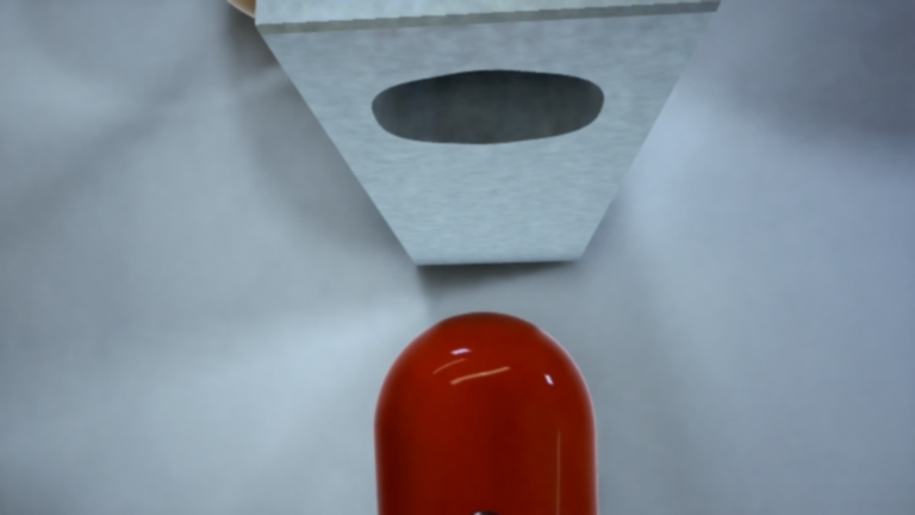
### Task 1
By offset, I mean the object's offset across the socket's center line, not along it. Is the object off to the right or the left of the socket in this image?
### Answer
The left
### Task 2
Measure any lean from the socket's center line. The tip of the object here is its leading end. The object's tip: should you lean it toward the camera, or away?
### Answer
away
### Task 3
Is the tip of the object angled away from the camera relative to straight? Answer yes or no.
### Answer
no
